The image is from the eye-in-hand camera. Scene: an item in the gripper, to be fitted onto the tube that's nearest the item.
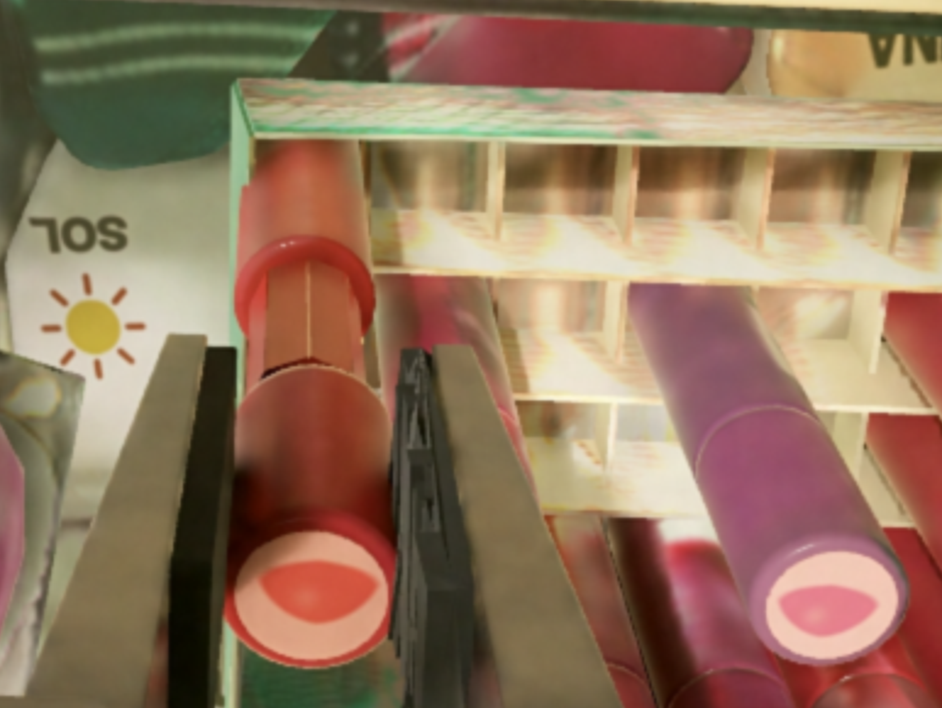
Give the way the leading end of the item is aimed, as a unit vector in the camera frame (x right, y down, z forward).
[0.06, -0.44, 0.90]
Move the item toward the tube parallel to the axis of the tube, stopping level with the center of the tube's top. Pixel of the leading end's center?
(311, 429)
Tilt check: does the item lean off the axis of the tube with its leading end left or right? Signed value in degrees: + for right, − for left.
1
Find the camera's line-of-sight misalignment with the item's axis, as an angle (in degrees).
29
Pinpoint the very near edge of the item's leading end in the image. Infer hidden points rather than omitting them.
(310, 363)
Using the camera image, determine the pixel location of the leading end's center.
(311, 435)
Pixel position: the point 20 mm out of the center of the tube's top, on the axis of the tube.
(308, 511)
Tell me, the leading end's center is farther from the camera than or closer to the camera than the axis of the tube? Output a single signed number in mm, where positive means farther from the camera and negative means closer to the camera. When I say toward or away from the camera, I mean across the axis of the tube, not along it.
2.2
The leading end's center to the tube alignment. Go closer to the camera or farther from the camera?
closer
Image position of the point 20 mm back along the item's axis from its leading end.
(311, 536)
